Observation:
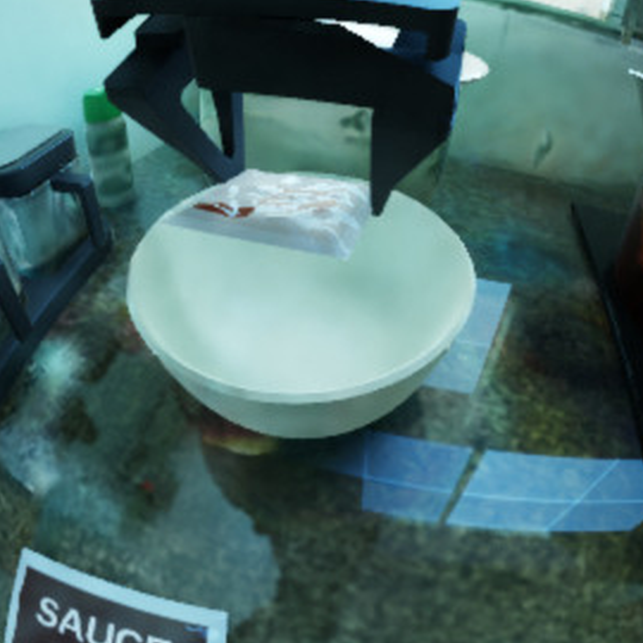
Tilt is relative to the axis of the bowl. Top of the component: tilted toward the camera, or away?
Away

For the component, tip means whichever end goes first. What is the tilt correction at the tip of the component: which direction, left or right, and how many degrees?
Right, 3.8°

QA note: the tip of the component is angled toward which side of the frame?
Left

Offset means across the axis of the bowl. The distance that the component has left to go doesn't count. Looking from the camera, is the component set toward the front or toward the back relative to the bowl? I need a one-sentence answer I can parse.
It is set toward the front.

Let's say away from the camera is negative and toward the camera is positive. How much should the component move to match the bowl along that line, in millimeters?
-19 mm

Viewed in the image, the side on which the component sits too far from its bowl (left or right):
Left

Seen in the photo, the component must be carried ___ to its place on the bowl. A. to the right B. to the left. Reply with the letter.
A

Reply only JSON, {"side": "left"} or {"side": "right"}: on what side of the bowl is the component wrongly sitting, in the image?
{"side": "left"}
